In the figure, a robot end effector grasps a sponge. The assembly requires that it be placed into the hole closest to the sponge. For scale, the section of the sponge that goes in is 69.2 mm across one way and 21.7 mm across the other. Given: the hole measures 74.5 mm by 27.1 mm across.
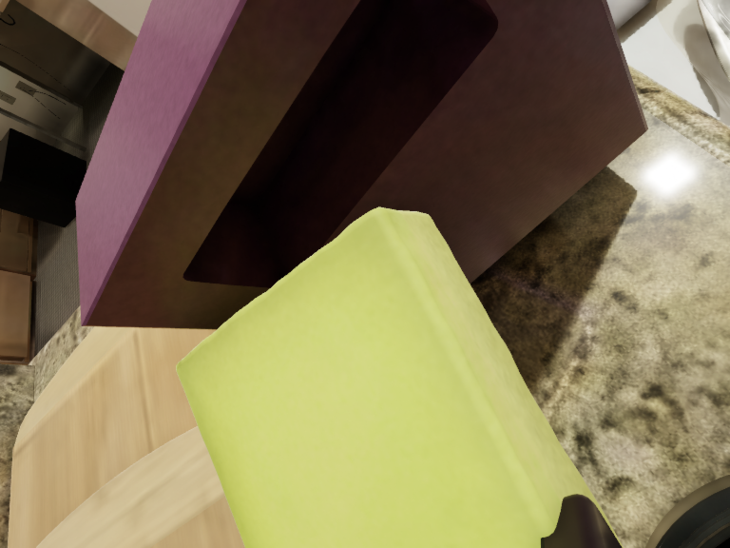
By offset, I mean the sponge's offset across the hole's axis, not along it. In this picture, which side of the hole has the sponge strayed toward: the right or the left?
It has strayed toward the left.

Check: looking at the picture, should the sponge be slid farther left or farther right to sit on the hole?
Farther right

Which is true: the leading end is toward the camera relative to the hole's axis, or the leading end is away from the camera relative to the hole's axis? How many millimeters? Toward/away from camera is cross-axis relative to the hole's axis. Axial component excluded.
Away, 20.5 mm

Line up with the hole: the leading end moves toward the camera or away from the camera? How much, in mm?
Toward, 20.5 mm

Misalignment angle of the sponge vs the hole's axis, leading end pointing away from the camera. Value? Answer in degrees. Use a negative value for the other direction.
-19

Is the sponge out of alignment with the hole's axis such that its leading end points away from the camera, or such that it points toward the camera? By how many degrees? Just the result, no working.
Toward, 19°

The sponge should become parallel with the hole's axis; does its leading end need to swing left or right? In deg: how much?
0°

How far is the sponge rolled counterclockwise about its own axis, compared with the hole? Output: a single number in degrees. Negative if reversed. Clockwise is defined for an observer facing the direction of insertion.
0

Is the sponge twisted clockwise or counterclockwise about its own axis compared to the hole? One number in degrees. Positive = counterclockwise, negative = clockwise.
0
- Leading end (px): (286, 292)
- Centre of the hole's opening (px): (326, 164)
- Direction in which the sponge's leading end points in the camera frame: [-0.45, -0.87, 0.21]
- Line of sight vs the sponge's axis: 75°
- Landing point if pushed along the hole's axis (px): (274, 262)
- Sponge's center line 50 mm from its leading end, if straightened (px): (385, 540)
